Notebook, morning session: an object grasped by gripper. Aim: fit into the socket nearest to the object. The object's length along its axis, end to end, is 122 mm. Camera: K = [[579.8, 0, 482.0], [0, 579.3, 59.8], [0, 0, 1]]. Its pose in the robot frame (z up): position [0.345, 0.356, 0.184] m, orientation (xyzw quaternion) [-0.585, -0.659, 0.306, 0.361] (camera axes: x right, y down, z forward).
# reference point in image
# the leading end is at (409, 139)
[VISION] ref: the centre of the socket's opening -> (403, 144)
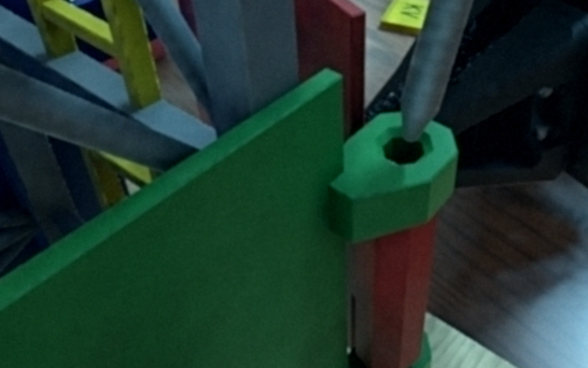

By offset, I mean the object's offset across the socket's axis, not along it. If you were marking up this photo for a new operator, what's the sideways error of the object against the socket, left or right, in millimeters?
Right, 0.8 mm

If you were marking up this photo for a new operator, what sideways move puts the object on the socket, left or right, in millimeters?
Left, 0.8 mm

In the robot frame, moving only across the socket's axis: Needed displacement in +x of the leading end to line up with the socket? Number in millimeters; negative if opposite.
-2.9

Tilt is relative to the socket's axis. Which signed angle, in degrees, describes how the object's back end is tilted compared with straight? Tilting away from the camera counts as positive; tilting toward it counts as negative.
+14°

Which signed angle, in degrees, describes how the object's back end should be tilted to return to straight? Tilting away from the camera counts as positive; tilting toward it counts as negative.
-14°

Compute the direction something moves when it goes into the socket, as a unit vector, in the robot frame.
[0.00, 0.00, -1.00]

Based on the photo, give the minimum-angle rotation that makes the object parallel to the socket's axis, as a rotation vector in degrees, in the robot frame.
[10, 16, 0]

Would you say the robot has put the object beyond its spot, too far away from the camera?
No

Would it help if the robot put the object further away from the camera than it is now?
Yes

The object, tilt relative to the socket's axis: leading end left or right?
left

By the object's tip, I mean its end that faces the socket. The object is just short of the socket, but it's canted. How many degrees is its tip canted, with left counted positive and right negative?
+12°

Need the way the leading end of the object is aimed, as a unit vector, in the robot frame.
[0.27, -0.17, -0.95]

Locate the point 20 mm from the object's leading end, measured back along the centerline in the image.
(445, 19)

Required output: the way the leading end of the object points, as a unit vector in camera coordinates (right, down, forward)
[-0.30, 0.91, 0.30]

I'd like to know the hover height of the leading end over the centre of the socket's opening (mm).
3.9 mm

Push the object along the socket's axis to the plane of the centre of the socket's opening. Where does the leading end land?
(408, 157)

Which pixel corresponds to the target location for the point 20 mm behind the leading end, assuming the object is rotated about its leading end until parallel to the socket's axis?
(416, 29)

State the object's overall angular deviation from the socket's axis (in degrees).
19°
